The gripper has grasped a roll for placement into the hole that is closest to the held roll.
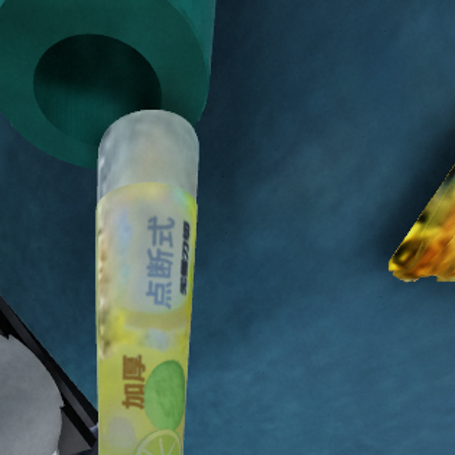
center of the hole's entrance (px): [98, 101]
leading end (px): [148, 147]
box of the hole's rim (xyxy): [33, 33, 162, 146]
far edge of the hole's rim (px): [101, 147]
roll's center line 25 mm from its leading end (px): [146, 228]
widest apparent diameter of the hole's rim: 132 px
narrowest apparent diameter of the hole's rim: 108 px
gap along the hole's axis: 2 mm
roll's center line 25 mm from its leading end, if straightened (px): [144, 227]
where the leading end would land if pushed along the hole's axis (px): [148, 141]
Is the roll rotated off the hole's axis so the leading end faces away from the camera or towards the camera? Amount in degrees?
0 degrees
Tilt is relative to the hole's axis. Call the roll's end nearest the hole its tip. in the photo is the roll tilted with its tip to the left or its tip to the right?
left
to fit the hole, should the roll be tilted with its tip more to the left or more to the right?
right
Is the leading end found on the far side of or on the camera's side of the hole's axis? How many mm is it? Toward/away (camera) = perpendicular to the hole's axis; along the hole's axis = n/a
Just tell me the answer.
16 mm to the far side
